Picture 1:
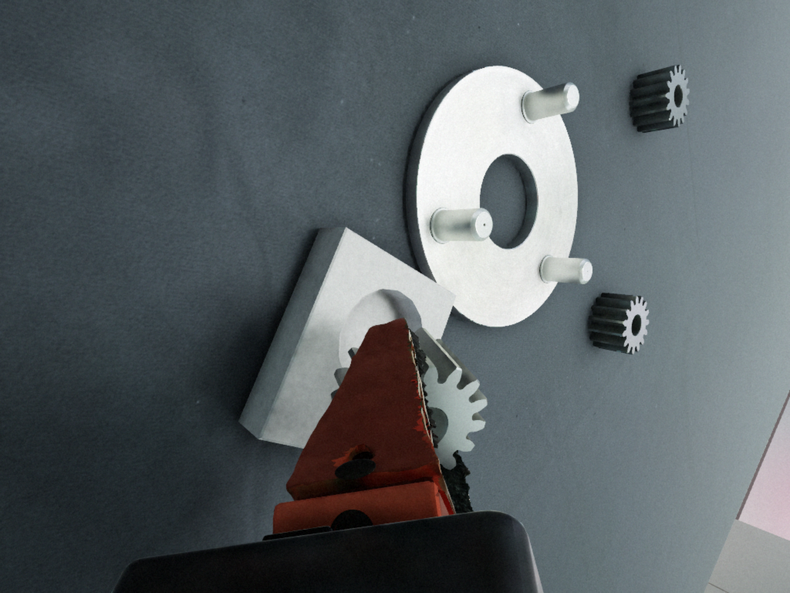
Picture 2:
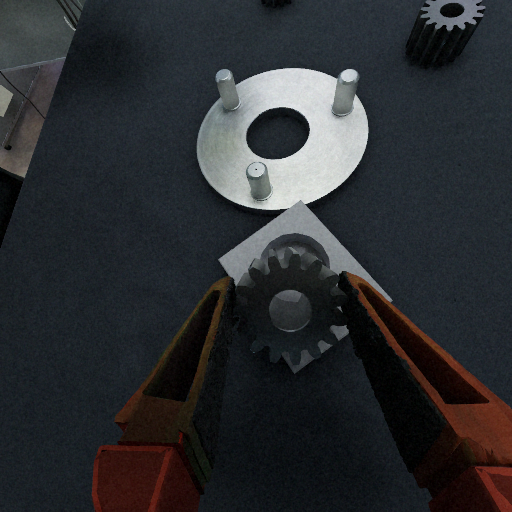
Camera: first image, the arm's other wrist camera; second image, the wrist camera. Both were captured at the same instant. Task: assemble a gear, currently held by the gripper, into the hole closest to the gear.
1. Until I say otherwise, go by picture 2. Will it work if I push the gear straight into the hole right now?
Not yet. Swing the gear's tail end 6° to the left and 23° toward the top of the picture, pivoting on its leading end. Shift the gear 4.4 mm to the right and 19.4 mm toward the top of the picture. Then slide it straight in.
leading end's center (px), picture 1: (392, 381)
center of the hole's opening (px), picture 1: (383, 341)
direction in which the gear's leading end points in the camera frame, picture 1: [-0.35, -0.39, 0.85]
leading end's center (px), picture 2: (285, 291)
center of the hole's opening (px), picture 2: (293, 266)
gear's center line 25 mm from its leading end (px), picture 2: (289, 310)
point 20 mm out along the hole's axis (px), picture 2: (293, 257)
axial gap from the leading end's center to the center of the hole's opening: 30.1 mm
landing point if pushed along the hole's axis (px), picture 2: (287, 298)
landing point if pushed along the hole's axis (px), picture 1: (344, 362)
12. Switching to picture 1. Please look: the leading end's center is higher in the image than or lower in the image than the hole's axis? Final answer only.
lower
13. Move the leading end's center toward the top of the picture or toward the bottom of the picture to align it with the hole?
up
